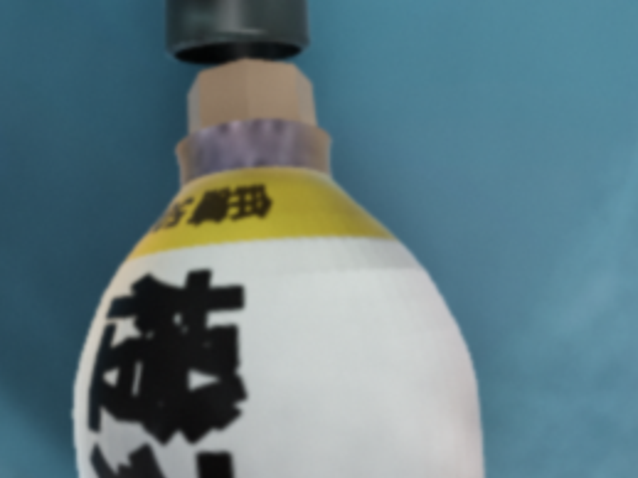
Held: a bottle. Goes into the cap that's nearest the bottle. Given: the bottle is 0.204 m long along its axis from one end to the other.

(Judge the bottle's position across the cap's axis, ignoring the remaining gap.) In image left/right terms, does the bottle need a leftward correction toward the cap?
Yes
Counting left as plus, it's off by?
-2.0 mm
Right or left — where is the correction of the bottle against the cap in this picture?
Left
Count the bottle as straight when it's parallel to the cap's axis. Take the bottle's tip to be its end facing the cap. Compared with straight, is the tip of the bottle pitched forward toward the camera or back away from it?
The tip is pitched back away from the camera.
